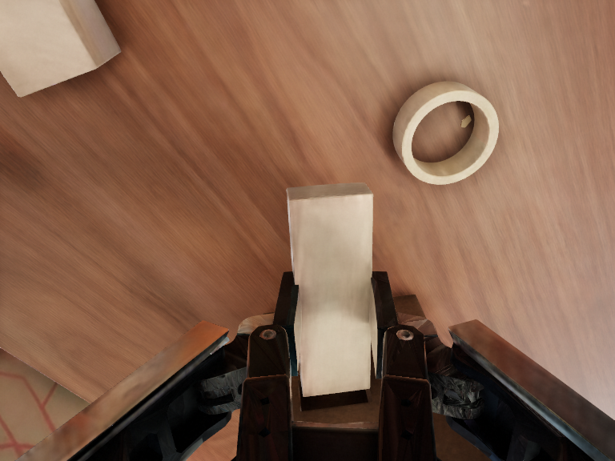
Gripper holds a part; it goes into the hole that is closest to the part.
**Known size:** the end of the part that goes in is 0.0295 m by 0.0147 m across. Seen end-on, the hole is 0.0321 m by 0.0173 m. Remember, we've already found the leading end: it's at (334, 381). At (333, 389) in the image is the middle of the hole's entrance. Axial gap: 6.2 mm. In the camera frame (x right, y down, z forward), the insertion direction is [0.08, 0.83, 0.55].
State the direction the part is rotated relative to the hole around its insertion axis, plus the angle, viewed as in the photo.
counterclockwise, 2°

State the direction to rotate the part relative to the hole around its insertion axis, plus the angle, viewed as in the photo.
clockwise, 2°

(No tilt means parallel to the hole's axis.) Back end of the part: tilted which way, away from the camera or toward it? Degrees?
Away from the camera, 9°

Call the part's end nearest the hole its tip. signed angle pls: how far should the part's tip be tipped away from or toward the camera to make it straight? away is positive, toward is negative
+9°

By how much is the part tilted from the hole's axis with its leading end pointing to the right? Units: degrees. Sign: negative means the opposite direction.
-1

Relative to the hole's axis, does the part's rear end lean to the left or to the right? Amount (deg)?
1° right

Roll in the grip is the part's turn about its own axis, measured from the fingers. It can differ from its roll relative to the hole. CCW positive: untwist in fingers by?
-10°

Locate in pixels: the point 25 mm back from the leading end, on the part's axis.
(332, 336)

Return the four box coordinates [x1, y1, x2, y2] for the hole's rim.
[297, 369, 373, 411]

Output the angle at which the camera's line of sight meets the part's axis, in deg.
46

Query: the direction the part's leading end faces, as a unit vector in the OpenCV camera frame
[0.06, 0.91, 0.42]

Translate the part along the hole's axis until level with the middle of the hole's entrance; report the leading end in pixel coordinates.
(334, 390)

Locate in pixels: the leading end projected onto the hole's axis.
(333, 380)

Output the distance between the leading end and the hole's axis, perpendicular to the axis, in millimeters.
0.4
